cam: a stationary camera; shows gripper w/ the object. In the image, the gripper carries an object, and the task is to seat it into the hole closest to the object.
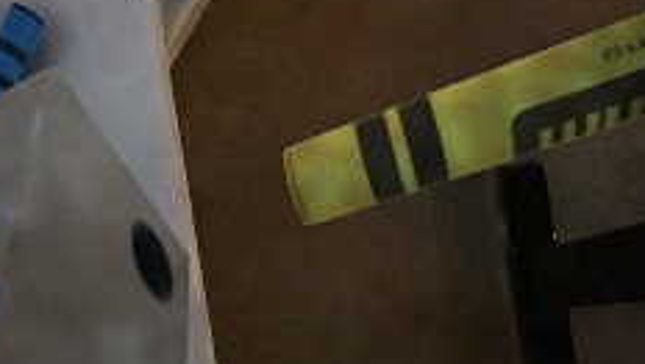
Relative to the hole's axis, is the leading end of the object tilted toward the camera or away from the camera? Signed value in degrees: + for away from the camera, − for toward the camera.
-0.3

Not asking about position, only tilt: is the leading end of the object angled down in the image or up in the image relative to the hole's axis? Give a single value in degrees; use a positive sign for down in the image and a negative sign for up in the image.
-1.7

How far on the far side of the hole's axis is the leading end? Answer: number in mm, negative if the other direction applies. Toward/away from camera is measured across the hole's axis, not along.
-4

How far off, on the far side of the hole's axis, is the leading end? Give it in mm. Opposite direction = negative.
-4

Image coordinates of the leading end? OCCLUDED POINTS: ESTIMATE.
(295, 188)

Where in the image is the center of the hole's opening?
(153, 261)

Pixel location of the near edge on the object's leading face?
(288, 190)

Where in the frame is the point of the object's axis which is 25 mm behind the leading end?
(576, 89)

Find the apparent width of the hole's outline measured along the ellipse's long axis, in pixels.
78 px

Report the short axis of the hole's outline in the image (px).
30 px

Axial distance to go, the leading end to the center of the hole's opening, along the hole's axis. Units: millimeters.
19 mm

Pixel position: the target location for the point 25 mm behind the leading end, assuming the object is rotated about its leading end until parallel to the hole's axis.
(574, 81)

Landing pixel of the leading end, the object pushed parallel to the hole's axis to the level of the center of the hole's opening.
(135, 249)
